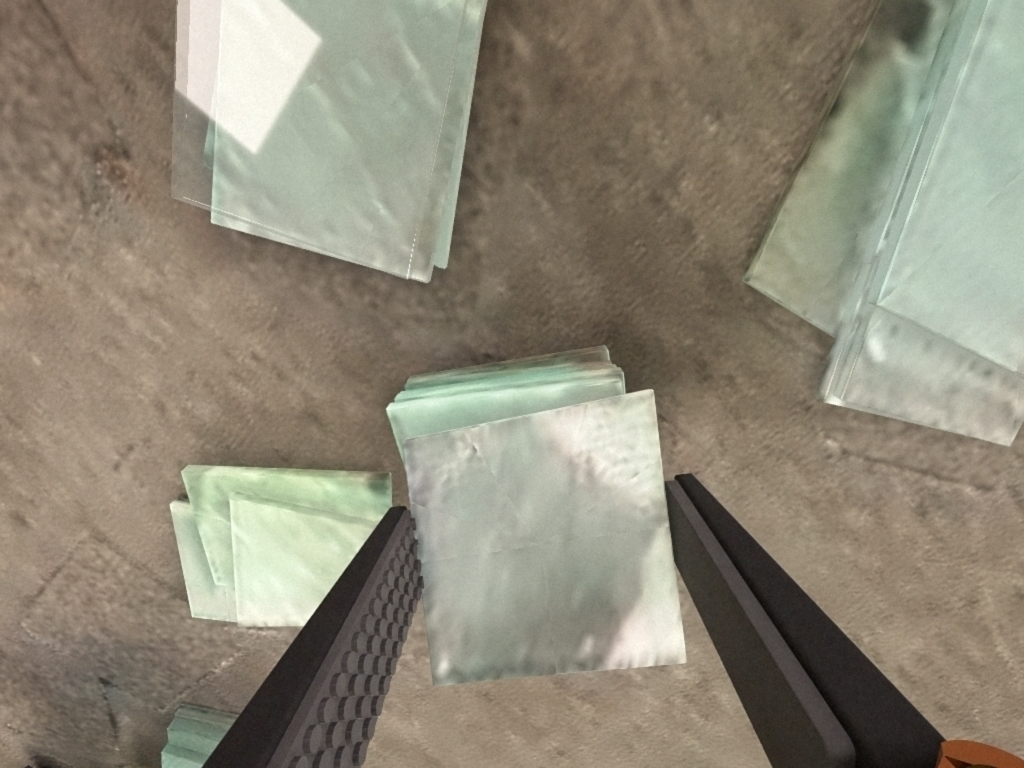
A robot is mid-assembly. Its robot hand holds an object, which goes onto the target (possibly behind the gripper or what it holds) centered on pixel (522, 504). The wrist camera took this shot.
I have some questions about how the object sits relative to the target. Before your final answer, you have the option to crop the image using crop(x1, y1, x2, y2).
crop(300, 268, 800, 768)
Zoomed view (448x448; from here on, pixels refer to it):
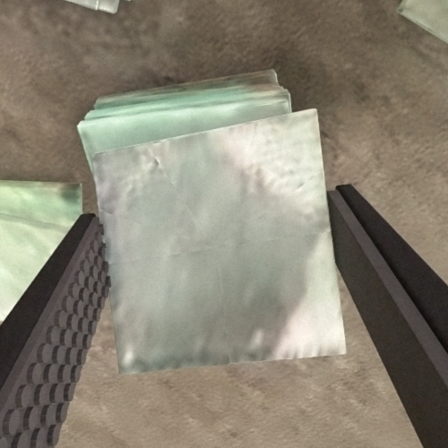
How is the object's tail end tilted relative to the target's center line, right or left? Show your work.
Leading end at [215, 240]
10 mm back along its center line: [215, 254]
If it were straight, that would be at [217, 266]
The difference has a component of 1.7 px left
At about 3.8 px/mm, that's 1.7 / 3.8 = 0.4 mm
Its tail end leans asin(0.4 / 10) = 2° that way, so its leading end points right
So: Left
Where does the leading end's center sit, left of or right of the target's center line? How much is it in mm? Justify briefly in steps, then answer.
Leading end at [215, 240], target at [199, 212]
Gap along the axis ≈ 13.5 mm
Pushed straight on, it lands at [214, 211]
Its miss has a component of 14.8 px right
Scale that way ≈ 3.12 px/mm
Offset = 14.8 / 3.12 = 4.7 mm
So: 4.7 mm right
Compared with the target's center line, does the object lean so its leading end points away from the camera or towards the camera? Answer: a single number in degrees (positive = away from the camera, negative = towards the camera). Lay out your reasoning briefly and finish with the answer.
Leading end at [215, 240]
10 mm back along its center line: [215, 254]
If it were straight, that would be at [217, 266]
The difference has a component of 10.8 px towards the camera
At about 2.99 px/mm, that's 10.8 / 2.99 = 3.6 mm
Its tail end leans asin(3.6 / 10) = 21° that way, so its leading end points away from the camera
So: 21
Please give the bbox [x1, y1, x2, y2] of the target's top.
[75, 95, 304, 303]
